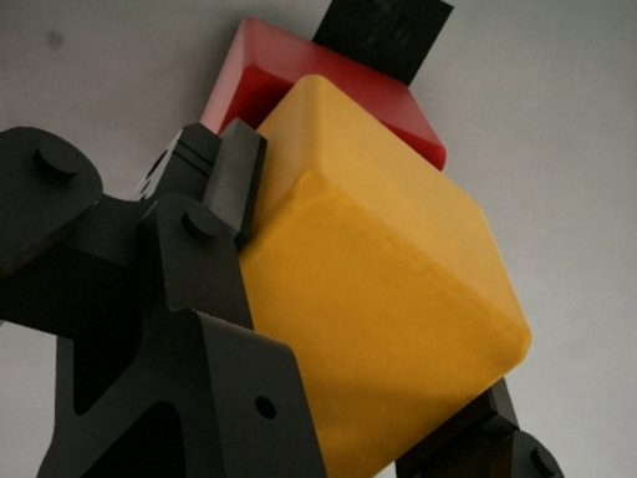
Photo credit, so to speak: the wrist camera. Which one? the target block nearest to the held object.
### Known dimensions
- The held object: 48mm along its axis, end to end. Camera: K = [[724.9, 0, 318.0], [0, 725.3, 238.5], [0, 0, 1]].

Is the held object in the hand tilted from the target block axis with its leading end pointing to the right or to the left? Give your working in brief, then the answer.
Leading end at x=325, y=216
30 mm back along its center line: x=327, y=299
If it were straight, that would be at x=343, y=297
The difference has a component of 15.8 px to the left
At about 5.61 px/mm, that's 15.8 / 5.61 = 2.8 mm
Its rear end leans asin(2.8 / 30) = 5° that way, so its leading end points to the right
So: right
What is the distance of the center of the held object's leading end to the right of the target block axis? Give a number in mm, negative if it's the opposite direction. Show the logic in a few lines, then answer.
Leading end at x=325, y=216, target block at x=307, y=208
Gap along the axis ≈ 4.2 mm
Pushed straight on, it lands at x=323, y=207
Its miss has a component of 16.0 px to the right
Scale that way ≈ 4.58 px/mm
Offset = 16.0 / 4.58 = 3.5 mm
So: +3.5
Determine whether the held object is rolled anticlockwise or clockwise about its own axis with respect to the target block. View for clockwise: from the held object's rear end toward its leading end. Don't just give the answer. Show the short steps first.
Across its leading end, its midline runs from x=236, y=151 to x=405, y=275
Matched to the target block, that would run from x=222, y=173 to x=421, y=256
So it's rolled about 15° clockwise
So: clockwise
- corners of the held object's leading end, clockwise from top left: x=311, y=63, x=482, y=204, x=336, y=338, x=170, y=228
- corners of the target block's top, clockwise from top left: x=248, y=68, x=453, y=156, x=355, y=320, x=166, y=258
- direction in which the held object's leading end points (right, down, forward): [0.00, -0.52, 0.85]
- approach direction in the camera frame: [-0.10, -0.51, 0.86]
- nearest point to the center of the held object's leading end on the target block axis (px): x=309, y=217
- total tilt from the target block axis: 5 deg
